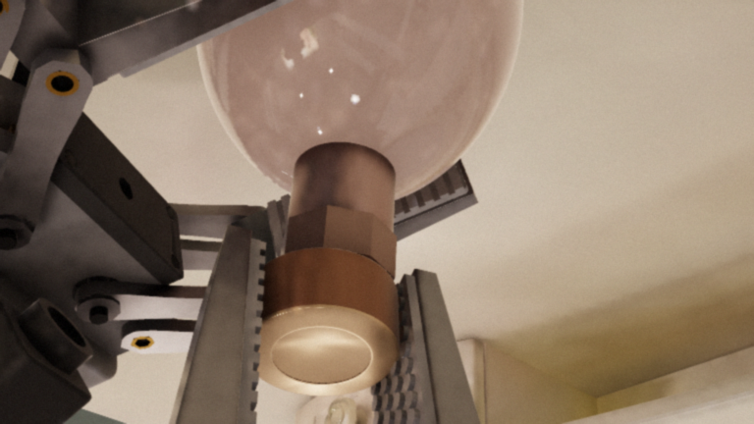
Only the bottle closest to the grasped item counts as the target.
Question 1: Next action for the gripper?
Swing the grasped item's rear end 3° left and 8° away from the camera, pivoting on its leading end. Move the grasped item 0.0019 m right. Then guide it straight on.
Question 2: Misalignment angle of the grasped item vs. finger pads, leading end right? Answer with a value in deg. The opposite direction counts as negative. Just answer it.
0
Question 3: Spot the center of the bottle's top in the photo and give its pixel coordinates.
(334, 280)
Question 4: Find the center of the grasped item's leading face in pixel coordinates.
(323, 294)
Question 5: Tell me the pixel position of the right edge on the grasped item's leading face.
(397, 298)
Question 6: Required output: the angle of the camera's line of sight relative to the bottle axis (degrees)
59
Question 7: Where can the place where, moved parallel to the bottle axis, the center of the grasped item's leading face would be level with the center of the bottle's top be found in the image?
(325, 279)
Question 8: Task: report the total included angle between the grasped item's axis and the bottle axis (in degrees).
9
